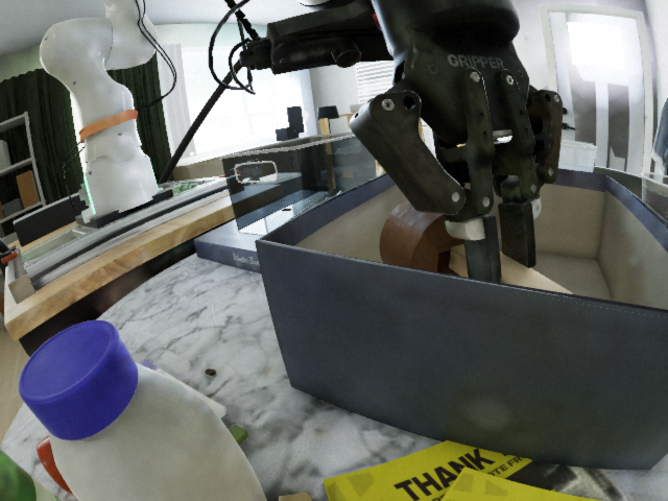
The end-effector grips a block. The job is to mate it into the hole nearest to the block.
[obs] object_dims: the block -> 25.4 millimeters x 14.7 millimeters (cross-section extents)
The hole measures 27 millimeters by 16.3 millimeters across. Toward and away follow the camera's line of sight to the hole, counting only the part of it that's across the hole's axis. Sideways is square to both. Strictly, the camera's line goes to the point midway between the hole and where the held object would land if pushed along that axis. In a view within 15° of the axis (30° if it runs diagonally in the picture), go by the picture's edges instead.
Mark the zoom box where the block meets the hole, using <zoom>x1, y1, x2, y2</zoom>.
<zoom>400, 160, 540, 300</zoom>
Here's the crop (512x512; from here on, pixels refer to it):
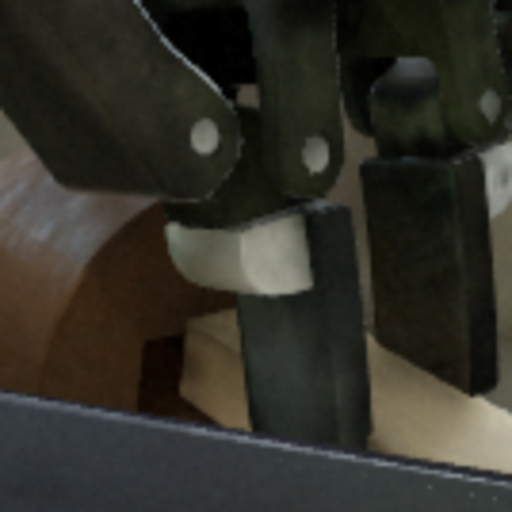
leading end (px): [237, 343]
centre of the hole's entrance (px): [199, 371]
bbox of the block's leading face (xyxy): [178, 292, 293, 396]
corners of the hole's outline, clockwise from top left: [143, 341], [261, 318], [249, 398], [134, 426]
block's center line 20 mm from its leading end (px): [311, 389]
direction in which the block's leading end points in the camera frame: [-0.30, -0.37, 0.88]
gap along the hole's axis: 3.4 mm
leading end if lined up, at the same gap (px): [210, 378]
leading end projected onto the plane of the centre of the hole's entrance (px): [225, 336]
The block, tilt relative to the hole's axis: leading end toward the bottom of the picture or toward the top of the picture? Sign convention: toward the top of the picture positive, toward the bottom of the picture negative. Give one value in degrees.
0
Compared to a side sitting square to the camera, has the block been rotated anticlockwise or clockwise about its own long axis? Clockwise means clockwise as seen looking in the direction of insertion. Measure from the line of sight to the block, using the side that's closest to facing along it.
anticlockwise
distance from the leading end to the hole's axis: 7.9 mm
